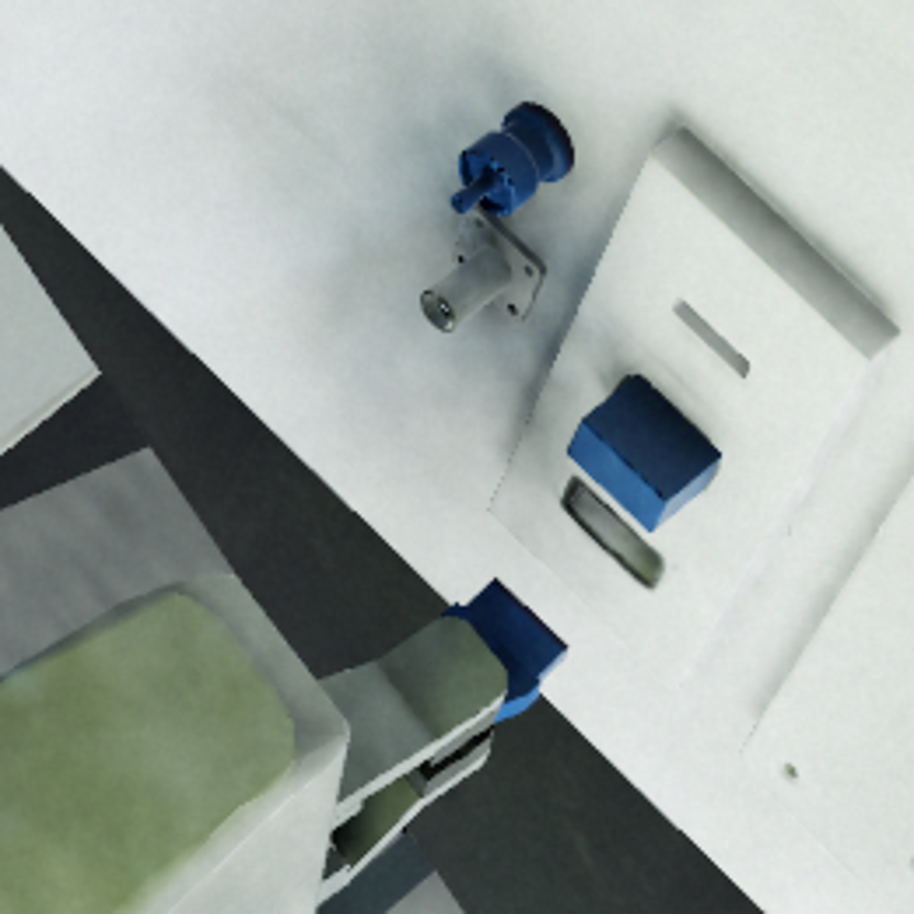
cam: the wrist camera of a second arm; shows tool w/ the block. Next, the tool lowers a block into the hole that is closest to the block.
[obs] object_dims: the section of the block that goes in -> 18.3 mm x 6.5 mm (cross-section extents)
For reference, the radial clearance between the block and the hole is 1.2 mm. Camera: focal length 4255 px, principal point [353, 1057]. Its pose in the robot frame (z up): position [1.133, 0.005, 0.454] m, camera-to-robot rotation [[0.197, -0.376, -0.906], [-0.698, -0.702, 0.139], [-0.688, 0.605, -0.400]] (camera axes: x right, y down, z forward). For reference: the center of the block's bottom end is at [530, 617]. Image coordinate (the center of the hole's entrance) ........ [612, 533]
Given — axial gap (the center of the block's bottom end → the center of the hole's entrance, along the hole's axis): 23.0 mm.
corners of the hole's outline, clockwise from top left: [577, 481], [660, 561], [647, 585], [565, 506]
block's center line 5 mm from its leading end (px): [511, 636]
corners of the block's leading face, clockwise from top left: [495, 576], [569, 646], [565, 658], [492, 588]
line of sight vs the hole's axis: 59 deg
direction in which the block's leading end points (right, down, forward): [0.70, -0.68, 0.21]
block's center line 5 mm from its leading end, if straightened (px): [511, 633]
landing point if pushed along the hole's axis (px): [617, 545]

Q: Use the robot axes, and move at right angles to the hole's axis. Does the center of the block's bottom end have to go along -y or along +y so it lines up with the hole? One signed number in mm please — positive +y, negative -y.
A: +1.7

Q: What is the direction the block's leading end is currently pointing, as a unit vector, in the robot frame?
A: [0.20, 0.02, -0.98]

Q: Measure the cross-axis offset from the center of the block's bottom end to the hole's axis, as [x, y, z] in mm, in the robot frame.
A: [1.8, 1.7, 0.0]

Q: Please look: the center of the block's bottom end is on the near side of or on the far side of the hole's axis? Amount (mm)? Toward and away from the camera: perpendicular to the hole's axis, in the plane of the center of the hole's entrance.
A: far side, 1.4 mm

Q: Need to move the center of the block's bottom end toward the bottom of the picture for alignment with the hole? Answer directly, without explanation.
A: no

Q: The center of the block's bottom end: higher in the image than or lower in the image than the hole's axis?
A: lower

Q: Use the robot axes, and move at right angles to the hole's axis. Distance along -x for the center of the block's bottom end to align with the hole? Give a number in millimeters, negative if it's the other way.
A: -1.8

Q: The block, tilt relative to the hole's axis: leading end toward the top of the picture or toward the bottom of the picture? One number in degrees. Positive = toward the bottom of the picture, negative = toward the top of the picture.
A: -3

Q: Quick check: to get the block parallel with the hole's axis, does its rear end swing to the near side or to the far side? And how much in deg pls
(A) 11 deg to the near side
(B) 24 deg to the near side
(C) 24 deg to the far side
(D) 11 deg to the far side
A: A

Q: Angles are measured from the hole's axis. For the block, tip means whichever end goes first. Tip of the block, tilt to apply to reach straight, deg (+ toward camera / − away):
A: -11°
